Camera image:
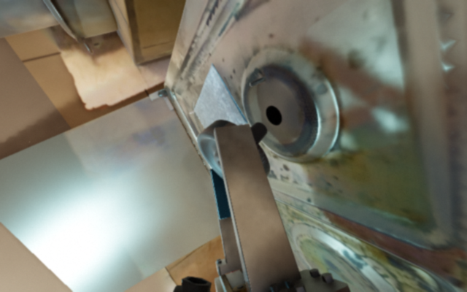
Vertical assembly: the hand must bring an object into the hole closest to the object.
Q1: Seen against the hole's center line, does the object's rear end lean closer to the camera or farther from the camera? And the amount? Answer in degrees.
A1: closer, 5 deg
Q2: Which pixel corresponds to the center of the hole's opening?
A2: [273, 115]
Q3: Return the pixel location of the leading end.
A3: [261, 128]
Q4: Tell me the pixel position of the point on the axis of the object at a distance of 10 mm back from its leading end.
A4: [255, 134]
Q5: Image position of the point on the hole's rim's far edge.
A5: [267, 119]
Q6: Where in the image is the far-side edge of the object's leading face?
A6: [257, 130]
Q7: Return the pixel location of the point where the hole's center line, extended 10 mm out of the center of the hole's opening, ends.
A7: [266, 119]
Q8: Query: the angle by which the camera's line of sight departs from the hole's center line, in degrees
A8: 50 deg
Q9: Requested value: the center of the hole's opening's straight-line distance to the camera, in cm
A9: 17.3 cm
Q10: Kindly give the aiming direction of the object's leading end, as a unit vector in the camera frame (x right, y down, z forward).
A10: [0.64, -0.62, 0.45]
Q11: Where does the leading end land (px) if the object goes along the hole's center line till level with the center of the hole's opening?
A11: [277, 118]
